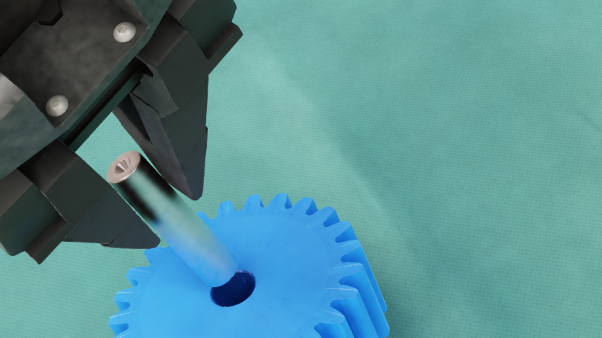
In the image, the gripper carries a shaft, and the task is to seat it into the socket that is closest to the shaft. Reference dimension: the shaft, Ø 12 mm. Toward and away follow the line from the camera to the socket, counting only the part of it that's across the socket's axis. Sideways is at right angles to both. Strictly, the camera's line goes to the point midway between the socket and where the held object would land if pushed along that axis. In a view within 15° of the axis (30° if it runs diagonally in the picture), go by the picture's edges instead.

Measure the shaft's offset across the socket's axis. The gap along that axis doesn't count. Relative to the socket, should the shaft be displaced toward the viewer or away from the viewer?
Toward the viewer
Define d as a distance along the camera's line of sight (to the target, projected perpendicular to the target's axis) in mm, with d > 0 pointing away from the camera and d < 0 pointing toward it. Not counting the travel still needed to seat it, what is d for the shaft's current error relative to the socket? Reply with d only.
3.2
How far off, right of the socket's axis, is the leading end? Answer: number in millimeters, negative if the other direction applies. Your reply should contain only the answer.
-0.6
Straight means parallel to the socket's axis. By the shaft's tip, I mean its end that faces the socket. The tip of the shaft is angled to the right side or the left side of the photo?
It is angled to the right side.
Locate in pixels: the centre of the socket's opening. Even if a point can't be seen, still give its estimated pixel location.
(233, 288)
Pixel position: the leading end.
(222, 271)
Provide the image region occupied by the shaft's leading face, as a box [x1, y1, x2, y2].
[205, 255, 239, 288]
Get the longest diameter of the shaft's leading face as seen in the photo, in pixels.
40
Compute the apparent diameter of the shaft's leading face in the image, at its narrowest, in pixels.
23
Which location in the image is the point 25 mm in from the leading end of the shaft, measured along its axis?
(174, 220)
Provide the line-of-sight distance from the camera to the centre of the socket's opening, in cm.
40.9 cm
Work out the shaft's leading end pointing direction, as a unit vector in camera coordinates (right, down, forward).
[0.52, 0.63, 0.57]
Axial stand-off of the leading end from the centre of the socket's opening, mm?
4.9 mm
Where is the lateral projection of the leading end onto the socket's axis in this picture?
(227, 277)
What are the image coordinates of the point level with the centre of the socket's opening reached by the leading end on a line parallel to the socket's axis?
(228, 282)
